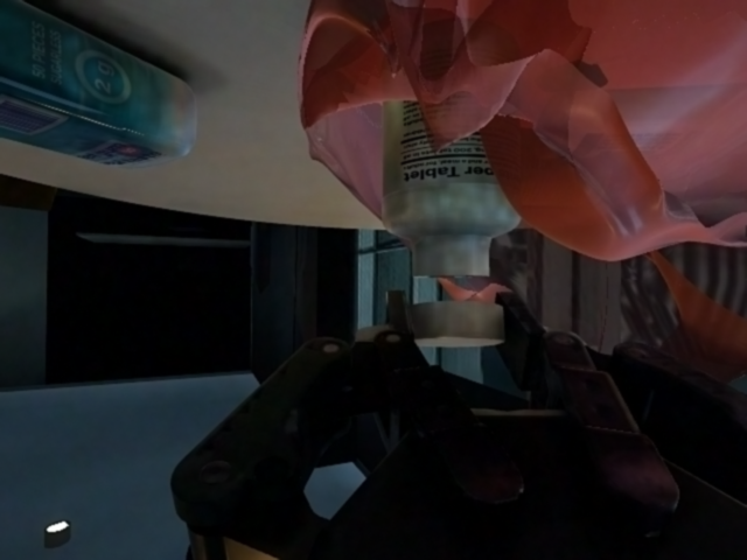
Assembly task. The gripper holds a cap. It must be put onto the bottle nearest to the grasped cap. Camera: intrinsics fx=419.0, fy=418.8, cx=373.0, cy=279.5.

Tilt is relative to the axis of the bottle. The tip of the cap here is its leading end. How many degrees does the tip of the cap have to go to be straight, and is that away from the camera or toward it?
12.7°, toward the camera
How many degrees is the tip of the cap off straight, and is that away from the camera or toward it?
12.7°, away from the camera
